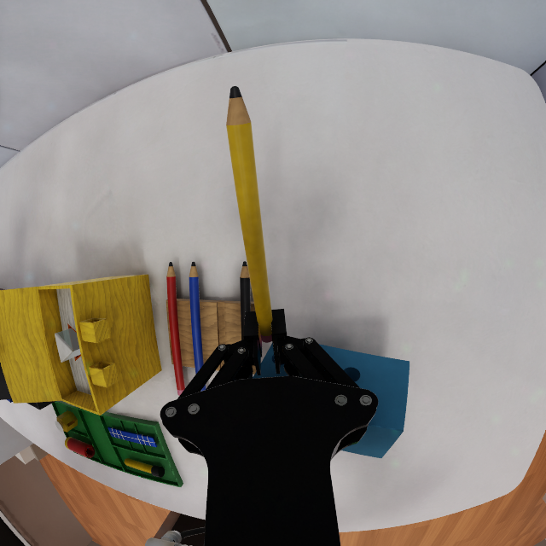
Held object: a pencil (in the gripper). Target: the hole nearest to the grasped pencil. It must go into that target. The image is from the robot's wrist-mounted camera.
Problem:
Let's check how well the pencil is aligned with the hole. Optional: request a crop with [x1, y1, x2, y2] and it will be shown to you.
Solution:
[210, 290, 330, 410]
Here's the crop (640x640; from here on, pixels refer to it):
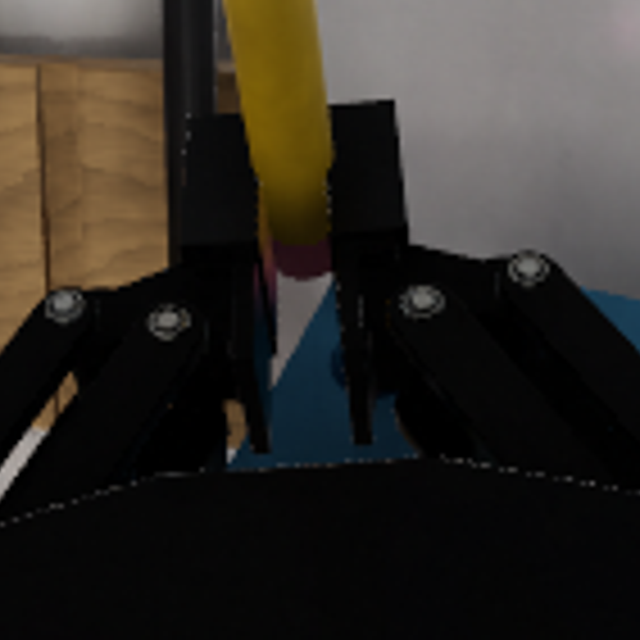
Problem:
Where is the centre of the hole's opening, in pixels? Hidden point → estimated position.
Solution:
(376, 361)
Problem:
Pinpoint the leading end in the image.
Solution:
(306, 252)
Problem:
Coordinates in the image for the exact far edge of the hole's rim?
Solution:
(371, 326)
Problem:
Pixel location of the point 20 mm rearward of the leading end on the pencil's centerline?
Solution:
(289, 139)
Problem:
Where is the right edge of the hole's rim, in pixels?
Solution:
(423, 355)
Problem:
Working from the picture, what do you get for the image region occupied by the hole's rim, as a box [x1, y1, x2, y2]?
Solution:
[329, 325, 423, 398]
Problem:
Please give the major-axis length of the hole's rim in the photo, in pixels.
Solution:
94
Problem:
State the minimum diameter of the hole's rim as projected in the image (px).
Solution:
72
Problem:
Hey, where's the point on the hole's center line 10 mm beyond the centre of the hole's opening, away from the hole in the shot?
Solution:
(371, 310)
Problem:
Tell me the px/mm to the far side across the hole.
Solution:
6.1
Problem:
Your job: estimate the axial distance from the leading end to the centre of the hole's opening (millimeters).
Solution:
25.2
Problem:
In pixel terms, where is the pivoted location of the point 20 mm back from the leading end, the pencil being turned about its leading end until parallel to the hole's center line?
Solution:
(288, 119)
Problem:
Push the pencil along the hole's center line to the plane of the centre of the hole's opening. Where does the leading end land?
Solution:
(325, 388)
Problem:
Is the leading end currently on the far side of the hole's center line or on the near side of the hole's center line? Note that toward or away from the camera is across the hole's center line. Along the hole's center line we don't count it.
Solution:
near side
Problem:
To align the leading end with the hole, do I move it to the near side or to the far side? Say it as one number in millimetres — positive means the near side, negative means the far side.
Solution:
-3.5
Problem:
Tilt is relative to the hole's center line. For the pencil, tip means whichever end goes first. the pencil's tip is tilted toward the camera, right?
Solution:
no
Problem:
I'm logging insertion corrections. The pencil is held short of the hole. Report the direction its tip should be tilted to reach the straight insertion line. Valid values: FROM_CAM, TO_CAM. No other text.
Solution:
TO_CAM
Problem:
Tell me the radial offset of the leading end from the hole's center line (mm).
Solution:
7.5
